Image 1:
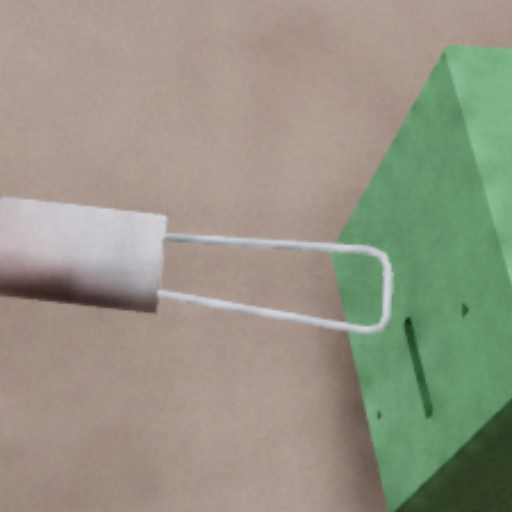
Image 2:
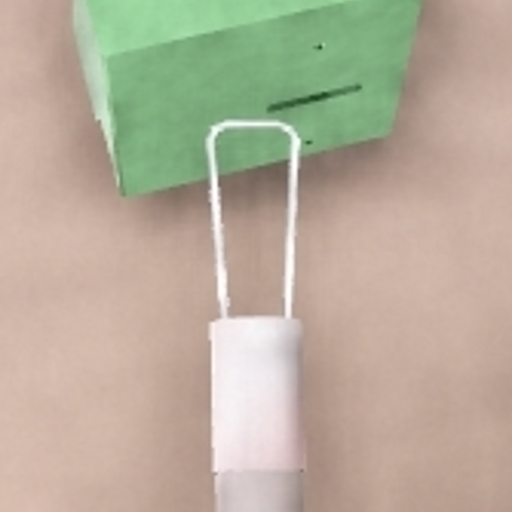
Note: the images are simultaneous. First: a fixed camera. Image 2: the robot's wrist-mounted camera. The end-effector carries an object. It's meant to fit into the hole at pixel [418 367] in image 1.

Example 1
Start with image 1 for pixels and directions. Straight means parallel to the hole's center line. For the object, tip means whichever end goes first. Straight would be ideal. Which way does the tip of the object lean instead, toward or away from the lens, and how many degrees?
Toward the lens, 15°
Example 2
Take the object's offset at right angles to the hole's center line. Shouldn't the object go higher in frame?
No
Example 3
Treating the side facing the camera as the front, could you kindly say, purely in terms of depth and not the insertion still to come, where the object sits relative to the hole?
Behind it
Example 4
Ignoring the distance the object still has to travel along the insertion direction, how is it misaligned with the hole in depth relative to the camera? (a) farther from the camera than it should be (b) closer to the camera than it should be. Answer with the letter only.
a
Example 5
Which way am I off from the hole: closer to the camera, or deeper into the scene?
Deeper into the scene.
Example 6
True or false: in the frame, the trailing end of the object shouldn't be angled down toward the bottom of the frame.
False
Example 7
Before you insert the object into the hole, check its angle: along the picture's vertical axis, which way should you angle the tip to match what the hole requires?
Up
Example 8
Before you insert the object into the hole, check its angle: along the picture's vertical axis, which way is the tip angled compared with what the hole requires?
Down
